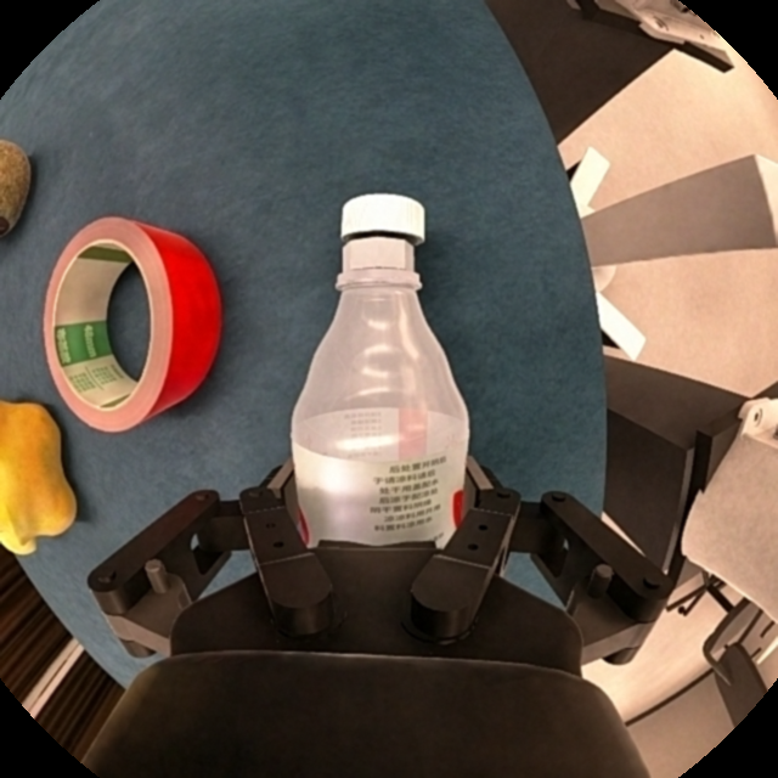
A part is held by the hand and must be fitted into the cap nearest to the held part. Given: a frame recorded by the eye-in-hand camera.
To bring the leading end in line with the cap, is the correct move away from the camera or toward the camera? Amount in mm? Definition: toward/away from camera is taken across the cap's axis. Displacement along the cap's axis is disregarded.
Can't tell exactly from this view: probably between 1.0 mm toward and 9.0 mm away. A closer look or another angle would help.

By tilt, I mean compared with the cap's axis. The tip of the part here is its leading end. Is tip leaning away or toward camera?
away

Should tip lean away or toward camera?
toward

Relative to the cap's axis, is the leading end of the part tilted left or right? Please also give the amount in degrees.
left, 2°

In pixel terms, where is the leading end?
(378, 246)

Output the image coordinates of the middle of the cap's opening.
(382, 239)

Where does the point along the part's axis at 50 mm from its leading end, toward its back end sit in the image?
(379, 377)

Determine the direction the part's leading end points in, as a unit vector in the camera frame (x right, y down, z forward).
[-0.01, -0.99, -0.17]

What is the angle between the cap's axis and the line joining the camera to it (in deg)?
78°

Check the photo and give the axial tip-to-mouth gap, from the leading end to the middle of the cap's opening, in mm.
3.3 mm

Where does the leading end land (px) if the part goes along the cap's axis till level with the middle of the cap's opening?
(378, 238)

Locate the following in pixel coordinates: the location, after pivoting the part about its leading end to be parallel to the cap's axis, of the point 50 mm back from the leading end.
(374, 376)
